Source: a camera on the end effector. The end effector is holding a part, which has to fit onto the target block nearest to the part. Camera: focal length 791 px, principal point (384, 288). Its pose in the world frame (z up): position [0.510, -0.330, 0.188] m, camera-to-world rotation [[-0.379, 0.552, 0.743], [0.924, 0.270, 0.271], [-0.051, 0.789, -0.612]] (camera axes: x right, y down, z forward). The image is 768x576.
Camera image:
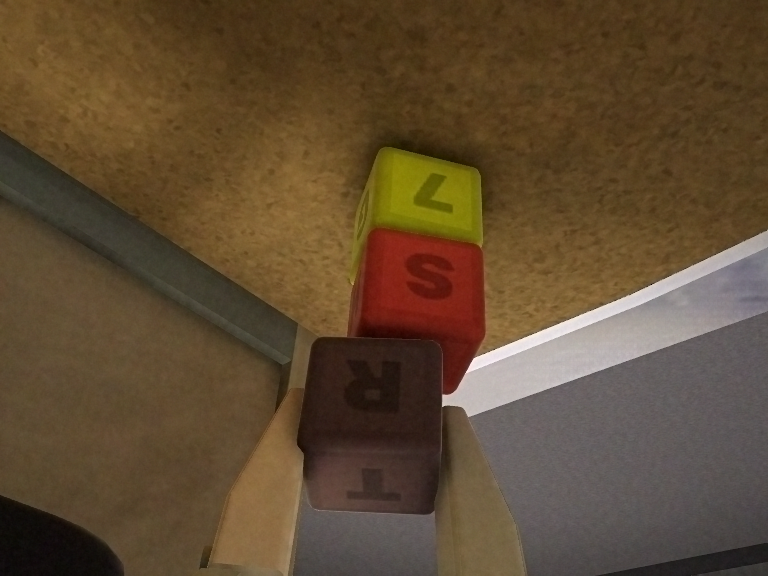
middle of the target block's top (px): (411, 362)
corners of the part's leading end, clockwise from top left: (313, 332), (440, 336), (436, 408), (323, 404)
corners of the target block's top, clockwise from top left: (365, 320), (484, 339), (452, 398), (345, 382)
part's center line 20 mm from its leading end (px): (373, 434)
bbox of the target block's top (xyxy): [345, 320, 484, 398]
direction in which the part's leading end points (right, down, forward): [0.06, -0.73, 0.68]
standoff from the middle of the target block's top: 4 mm
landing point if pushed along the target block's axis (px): (379, 359)
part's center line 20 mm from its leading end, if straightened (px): (374, 438)

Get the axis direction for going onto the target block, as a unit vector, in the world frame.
[0.00, 0.00, -1.00]

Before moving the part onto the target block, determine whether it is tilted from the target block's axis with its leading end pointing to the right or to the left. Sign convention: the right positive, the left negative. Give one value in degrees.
0.5

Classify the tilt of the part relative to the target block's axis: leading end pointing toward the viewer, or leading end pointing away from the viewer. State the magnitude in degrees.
5.0 degrees away

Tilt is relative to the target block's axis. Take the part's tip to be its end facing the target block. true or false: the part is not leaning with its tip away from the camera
false

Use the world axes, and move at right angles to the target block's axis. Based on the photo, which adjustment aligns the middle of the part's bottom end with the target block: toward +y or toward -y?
+y

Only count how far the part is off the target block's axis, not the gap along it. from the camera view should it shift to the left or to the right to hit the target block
to the right

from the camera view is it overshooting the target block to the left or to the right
to the left

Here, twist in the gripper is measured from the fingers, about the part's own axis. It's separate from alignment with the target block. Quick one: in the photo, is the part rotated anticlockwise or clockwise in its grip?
It's rotated anticlockwise in its grip.

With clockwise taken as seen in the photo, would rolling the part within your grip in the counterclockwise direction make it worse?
Yes

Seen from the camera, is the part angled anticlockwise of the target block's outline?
Yes

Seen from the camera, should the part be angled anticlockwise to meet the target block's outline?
No

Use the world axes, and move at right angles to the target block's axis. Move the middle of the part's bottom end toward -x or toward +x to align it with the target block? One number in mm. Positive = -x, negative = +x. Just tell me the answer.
3
